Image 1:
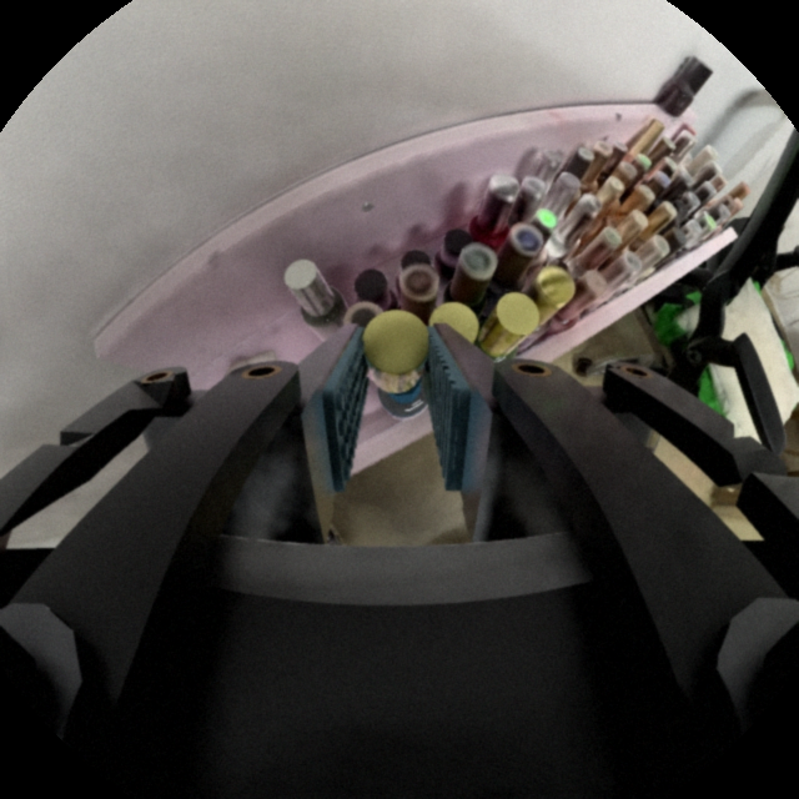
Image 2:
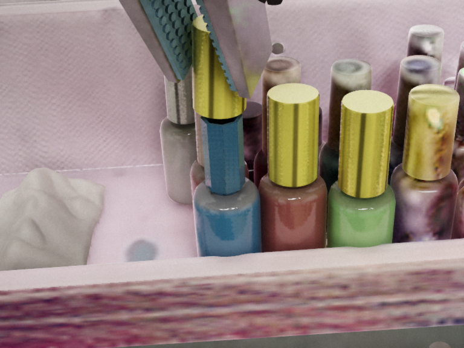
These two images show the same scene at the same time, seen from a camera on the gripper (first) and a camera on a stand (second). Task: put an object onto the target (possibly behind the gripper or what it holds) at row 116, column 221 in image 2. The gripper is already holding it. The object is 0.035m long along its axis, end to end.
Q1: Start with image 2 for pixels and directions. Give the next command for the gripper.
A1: Swing the object's top 3° to the left, pivoting on its leading end. Shift the object 4 mm nearer to the camera. Then guide it straight on.
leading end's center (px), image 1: (395, 367)
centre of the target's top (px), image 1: (402, 376)
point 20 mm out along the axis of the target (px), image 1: (400, 366)
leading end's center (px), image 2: (219, 106)
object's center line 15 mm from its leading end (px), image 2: (219, 71)
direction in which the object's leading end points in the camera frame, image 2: [-0.01, 0.84, 0.55]
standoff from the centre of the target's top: 2 mm
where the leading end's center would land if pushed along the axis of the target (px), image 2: (219, 111)
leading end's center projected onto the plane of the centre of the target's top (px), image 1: (396, 368)
